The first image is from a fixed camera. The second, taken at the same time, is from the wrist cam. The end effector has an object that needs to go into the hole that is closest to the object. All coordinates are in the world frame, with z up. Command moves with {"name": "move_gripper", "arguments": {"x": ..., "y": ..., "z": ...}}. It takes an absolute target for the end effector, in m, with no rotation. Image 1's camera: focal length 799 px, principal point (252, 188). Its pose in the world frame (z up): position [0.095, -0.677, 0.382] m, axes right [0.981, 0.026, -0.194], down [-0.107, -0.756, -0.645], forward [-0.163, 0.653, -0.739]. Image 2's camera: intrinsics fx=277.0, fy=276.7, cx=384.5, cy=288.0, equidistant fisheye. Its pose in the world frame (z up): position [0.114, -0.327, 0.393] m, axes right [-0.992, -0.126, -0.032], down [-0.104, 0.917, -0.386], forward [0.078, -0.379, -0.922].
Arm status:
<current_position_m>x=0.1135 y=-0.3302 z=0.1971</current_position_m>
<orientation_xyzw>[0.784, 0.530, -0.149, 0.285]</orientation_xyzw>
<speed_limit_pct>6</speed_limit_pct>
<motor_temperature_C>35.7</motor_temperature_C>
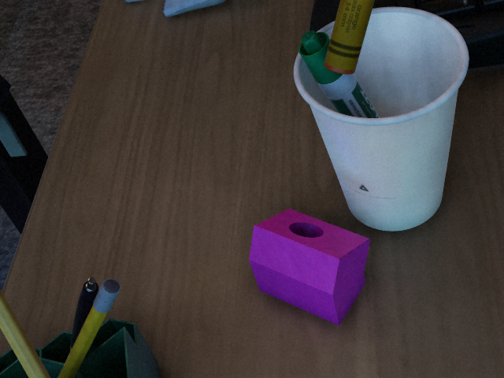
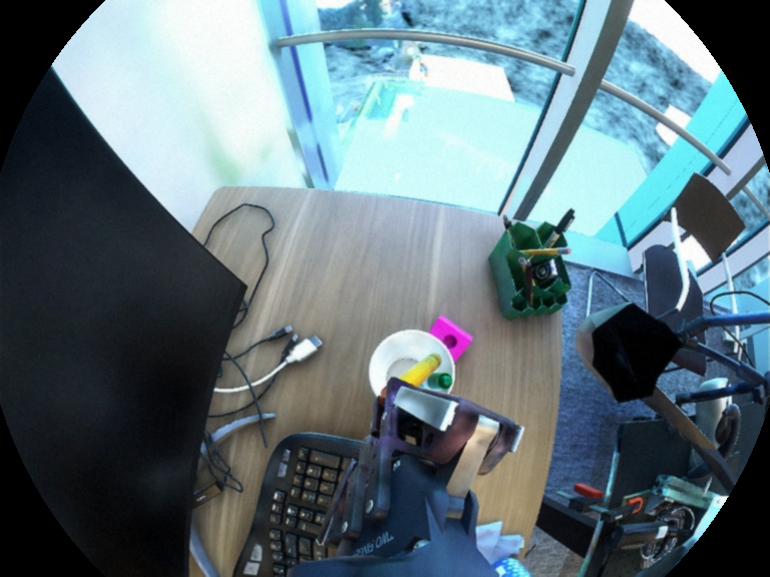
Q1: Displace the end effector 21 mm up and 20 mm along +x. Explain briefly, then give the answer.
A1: Now at x=0.1135 y=-0.3302 z=0.1971
Move by x=0.0200 y=0.0000 z=0.0210
x: 0.1135 + 0.0200 = 0.1335
y: -0.3302 + 0.0000 = -0.3302
z: 0.1971 + 0.0210 = 0.2181
Final answer: {"name": "move_gripper", "arguments": {"x": 0.1335, "y": -0.3302, "z": 0.2181}}

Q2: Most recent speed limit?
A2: 6%
